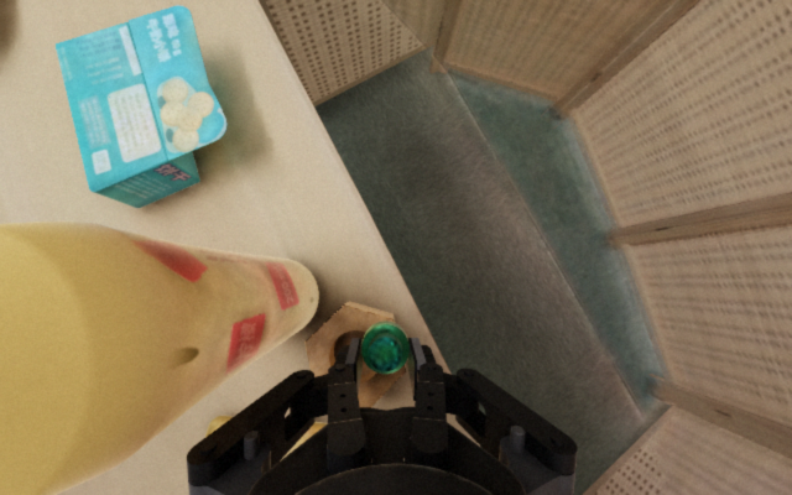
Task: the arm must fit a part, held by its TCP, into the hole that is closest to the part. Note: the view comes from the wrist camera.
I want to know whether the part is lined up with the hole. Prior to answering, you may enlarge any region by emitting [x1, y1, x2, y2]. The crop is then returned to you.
[300, 240, 480, 420]
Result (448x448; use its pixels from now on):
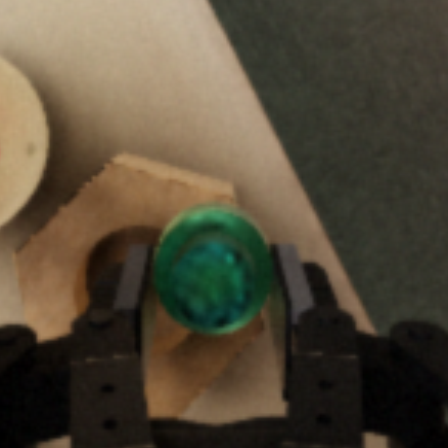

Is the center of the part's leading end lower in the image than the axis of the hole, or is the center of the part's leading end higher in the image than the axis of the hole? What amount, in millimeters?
Higher, 9.5 mm

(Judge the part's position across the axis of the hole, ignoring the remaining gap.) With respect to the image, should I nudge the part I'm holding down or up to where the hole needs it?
down

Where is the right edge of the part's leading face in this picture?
(269, 258)

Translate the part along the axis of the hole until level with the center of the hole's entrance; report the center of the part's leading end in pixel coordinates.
(213, 256)

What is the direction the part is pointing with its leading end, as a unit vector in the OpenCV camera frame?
[-0.03, 0.11, 0.99]

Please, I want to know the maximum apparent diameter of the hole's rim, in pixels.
134 px

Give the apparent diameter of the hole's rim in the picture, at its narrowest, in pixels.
128 px

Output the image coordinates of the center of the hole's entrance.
(138, 291)

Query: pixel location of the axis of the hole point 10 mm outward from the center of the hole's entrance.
(133, 301)

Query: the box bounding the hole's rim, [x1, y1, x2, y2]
[73, 225, 202, 359]

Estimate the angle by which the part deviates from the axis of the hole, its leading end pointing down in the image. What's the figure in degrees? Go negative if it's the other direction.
0

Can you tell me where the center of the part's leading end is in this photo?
(213, 258)
